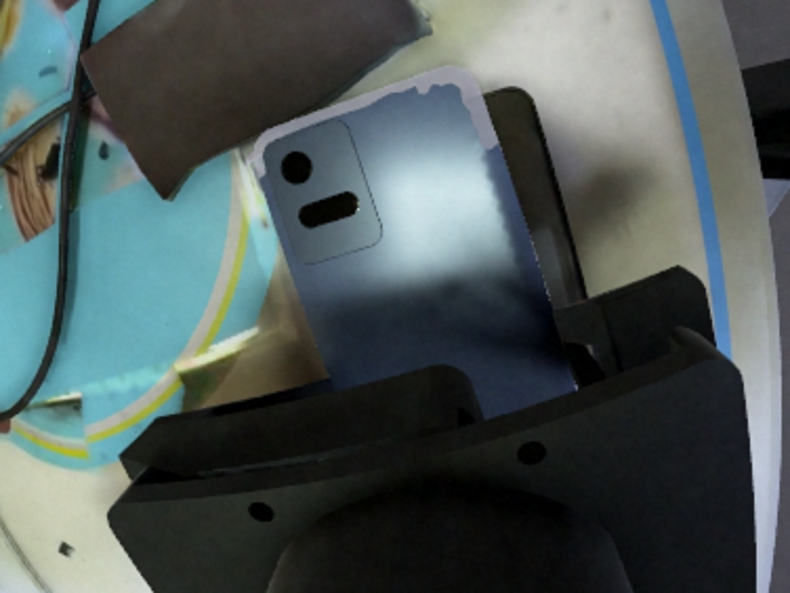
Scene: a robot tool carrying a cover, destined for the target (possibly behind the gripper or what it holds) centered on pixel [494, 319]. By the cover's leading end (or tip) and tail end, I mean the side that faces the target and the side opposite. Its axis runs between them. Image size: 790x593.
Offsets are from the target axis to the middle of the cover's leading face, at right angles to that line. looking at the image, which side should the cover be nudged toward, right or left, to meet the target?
right
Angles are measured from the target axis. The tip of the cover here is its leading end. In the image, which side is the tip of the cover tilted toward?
Right
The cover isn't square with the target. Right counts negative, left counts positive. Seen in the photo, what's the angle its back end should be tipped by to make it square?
-11°
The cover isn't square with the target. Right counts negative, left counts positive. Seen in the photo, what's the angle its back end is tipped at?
11°
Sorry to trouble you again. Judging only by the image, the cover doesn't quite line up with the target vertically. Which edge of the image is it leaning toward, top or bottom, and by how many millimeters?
Top, 1.8 mm
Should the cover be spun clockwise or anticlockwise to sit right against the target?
clockwise
